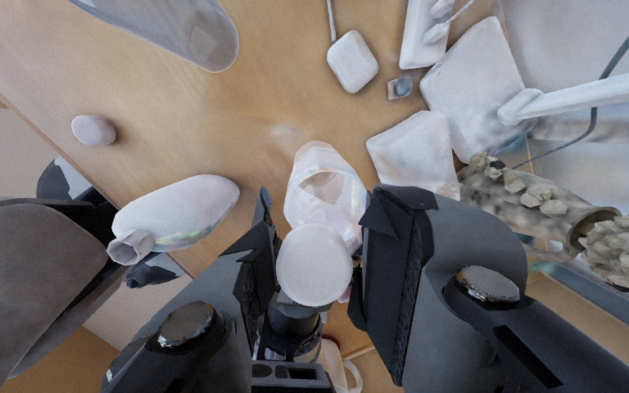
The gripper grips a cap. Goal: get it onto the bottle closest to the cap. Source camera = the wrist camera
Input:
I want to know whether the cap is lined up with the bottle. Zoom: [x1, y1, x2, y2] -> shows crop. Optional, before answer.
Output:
[200, 180, 370, 350]
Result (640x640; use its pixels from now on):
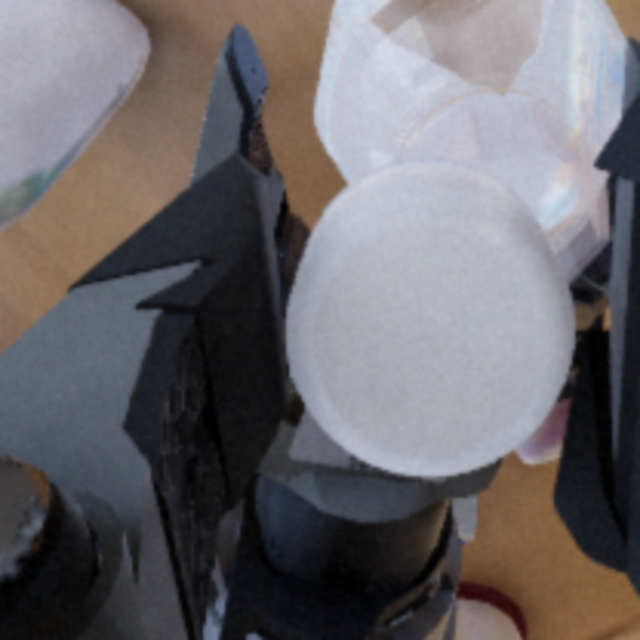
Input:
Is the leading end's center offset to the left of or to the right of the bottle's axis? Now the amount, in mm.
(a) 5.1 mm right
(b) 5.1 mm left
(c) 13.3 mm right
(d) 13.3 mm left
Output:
d
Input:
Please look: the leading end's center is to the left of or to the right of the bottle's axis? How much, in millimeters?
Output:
Left, 13.3 mm
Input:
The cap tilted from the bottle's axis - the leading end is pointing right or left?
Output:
Left
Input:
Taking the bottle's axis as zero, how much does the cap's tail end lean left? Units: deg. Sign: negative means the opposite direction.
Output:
-2
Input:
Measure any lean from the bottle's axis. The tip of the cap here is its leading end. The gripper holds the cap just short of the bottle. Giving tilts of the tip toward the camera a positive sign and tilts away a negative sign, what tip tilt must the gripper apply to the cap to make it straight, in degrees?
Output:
+18°
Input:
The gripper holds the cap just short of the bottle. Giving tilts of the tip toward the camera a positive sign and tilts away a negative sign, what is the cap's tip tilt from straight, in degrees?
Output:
-18°
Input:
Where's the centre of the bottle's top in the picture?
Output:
[524, 222]
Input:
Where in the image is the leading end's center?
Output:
[427, 280]
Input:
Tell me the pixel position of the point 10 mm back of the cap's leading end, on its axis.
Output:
[429, 311]
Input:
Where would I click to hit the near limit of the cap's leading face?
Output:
[404, 158]
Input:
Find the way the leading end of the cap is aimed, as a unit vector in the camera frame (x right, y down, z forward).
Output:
[-0.03, -0.05, 1.00]
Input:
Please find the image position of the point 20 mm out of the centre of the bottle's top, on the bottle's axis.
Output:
[553, 324]
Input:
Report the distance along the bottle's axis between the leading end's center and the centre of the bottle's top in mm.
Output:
10.7 mm
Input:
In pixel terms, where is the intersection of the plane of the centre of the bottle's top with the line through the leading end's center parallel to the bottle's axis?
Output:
[424, 230]
